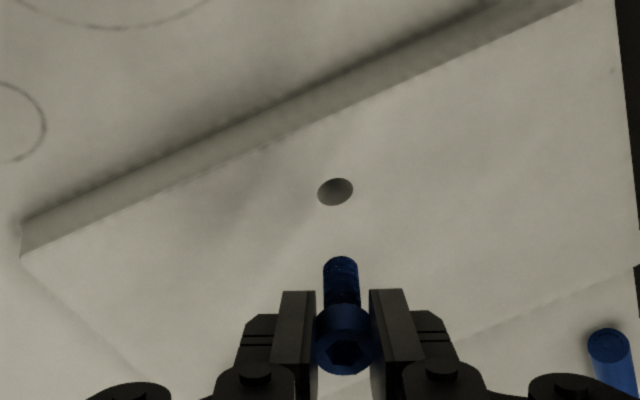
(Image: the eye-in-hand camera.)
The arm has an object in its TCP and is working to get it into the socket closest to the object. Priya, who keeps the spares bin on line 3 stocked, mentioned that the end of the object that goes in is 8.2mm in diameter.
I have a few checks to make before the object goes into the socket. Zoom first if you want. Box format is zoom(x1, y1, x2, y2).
zoom(160, 50, 470, 360)
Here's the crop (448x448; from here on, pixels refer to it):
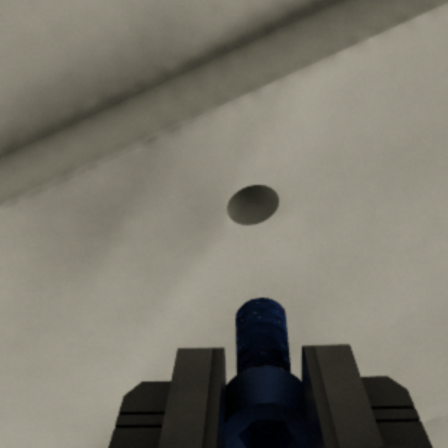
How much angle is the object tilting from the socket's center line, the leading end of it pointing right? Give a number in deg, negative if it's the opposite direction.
9
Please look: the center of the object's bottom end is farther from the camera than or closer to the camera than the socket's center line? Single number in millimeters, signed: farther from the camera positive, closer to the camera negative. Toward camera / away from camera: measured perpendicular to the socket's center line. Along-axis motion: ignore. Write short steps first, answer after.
Leading end at x=260, y=316, socket at x=253, y=205
Gap along the axis ≈ 20.6 mm
Pushed straight in, it lands at x=232, y=230
Its miss has a component of 17.0 px farther from the camera
Scale that way ≈ 4.12 px/mm
Offset = 17.0 / 4.12 = 4.1 mm
Answer: 4.1
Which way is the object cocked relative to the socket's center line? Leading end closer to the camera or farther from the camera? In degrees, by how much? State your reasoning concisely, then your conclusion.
If it were straight, the object would be seen about 50° from end-on
It's seen about 36° from end-on
Its rear end leans 50 - 36 = 14° closer to the camera, so its leading end points farther from the camera
Answer: Farther, 14°
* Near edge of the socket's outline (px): x=247, y=187
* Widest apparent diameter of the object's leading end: 50 px
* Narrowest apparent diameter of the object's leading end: 41 px
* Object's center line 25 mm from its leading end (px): x=265, y=420
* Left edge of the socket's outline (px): x=228, y=214
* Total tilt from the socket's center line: 17°
